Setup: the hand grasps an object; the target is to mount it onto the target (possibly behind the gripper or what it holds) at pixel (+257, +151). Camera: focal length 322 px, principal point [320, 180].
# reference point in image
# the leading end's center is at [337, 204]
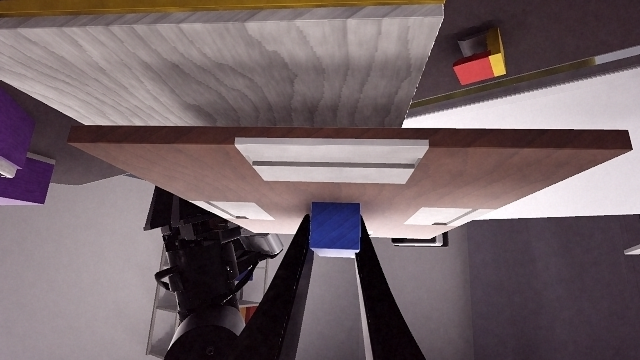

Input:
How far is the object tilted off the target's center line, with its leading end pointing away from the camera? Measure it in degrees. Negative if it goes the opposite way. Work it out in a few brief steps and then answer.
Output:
If it were straight, the object would be seen about 80° from end-on
It's seen about 78° from end-on
Its rear end leans 80 - 78 = 2° toward the camera, so its leading end points away from the camera
Answer: +2
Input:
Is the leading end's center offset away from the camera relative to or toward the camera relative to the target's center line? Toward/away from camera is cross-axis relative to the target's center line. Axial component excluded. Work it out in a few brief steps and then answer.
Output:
Leading end at [337, 204], target at [257, 151]
Gap along the axis ≈ 18.9 mm
Pushed straight on, it lands at [338, 159]
Its miss has a component of 2.0 px away from the camera
Scale that way ≈ 0.8 px/mm
Offset = 2.0 / 0.8 = 2.5 mm
Answer: Away
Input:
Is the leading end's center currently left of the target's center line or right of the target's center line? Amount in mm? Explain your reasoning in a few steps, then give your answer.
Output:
Leading end at [337, 204], target at [257, 151]
Gap along the axis ≈ 18.9 mm
Pushed straight on, it lands at [338, 159]
Its miss has a component of 81.8 px right
Scale that way ≈ 2.48 px/mm
Offset = 81.8 / 2.48 = 33.0 mm
Answer: Right, 33.0 mm
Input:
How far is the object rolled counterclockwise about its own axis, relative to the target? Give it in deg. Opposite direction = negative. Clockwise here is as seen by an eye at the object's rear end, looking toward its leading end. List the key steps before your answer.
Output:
Across its leading end, its midline runs from [209, 201] to [474, 208]
Matched to the target, that would run from [209, 201] to [475, 208]
So it's rolled about 1° clockwise
Answer: -1
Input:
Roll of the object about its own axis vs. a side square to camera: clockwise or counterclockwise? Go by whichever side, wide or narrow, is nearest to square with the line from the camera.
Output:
Counterclockwise
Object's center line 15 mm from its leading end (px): [336, 243]
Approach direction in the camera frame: [0.04, -0.97, 0.25]
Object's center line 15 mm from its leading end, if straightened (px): [336, 243]
